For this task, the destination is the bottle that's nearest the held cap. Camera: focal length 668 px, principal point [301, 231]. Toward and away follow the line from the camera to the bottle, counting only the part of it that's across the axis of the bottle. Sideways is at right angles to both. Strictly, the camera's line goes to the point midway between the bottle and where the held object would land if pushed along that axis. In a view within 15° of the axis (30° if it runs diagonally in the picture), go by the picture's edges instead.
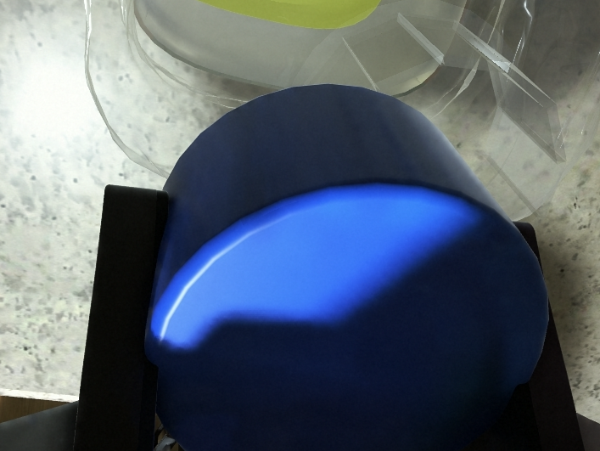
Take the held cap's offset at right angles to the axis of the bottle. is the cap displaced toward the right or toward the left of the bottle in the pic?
toward the left

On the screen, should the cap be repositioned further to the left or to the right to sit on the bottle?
It should be repositioned further to the right.

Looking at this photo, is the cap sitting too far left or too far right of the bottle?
It's sitting too far left.
